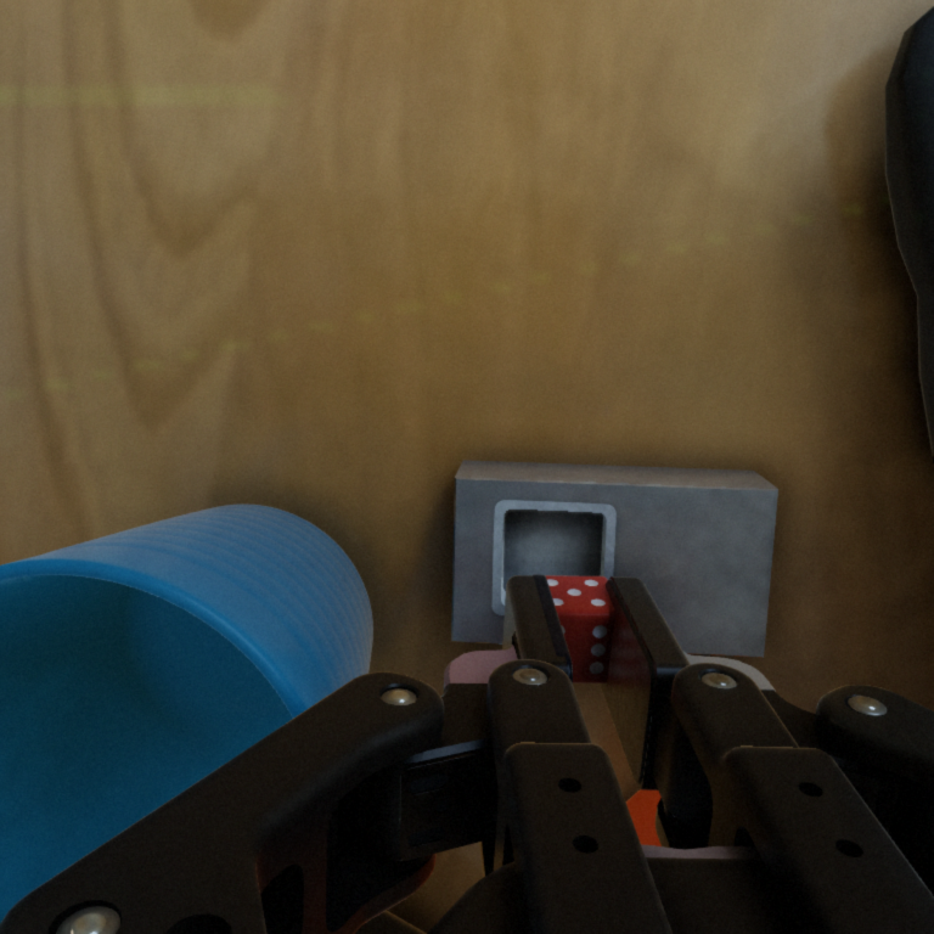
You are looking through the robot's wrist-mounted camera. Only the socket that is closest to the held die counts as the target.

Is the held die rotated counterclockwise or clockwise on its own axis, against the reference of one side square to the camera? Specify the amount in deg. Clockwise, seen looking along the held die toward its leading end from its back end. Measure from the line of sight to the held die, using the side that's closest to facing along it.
17.0 degrees clockwise
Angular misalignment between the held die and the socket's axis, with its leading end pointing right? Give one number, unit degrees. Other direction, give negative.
-5.2
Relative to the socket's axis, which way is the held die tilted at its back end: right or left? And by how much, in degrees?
5.2 degrees right
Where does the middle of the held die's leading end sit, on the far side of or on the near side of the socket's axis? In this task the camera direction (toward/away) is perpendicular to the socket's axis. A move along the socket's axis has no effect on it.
Far side
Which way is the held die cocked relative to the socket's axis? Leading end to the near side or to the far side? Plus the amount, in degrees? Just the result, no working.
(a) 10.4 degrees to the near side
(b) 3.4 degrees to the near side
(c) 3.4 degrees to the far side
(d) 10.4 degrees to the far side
a
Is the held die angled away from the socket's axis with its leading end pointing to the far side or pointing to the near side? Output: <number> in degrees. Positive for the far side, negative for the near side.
-10.4
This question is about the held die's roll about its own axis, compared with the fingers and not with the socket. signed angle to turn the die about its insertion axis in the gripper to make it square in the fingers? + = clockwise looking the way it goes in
+1.8°
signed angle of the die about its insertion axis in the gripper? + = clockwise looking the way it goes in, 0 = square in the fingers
-1.8°
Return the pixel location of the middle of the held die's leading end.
(566, 608)
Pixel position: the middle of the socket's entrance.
(553, 560)
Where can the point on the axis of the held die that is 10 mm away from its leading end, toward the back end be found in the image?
(573, 634)
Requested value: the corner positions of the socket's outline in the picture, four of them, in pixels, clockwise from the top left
(503, 508), (607, 512), (602, 611), (500, 606)
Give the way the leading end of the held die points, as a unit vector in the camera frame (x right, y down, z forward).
[-0.03, -0.34, 0.94]
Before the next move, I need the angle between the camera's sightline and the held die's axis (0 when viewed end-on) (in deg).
30.2
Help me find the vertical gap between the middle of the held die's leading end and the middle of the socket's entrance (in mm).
10.1
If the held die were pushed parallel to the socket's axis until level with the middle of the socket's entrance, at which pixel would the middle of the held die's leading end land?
(564, 592)
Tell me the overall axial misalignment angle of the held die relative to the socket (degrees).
11.6
